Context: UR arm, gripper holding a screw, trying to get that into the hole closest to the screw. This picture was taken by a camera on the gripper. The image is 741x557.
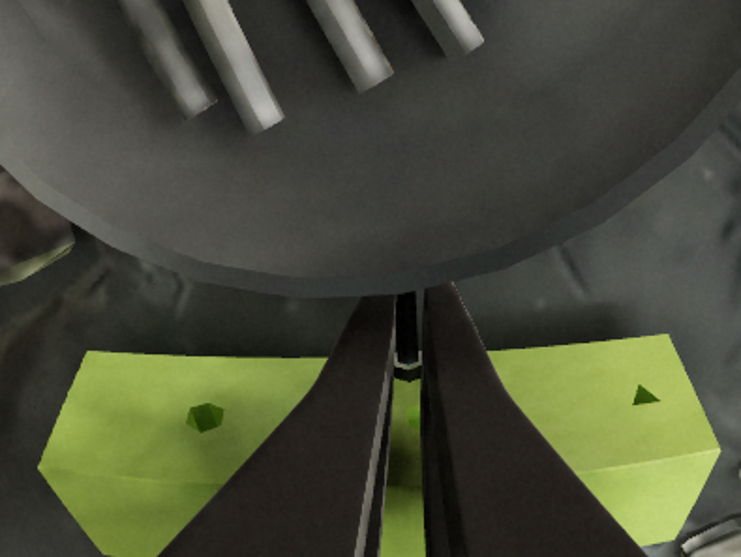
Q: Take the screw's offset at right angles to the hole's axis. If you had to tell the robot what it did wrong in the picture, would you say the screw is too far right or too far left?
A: I'd say it's too far left.
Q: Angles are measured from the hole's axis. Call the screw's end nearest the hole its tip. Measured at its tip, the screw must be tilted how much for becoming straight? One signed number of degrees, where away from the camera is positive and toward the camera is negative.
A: +13°
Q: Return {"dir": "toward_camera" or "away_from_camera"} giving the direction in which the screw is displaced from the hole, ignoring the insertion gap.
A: {"dir": "away_from_camera"}
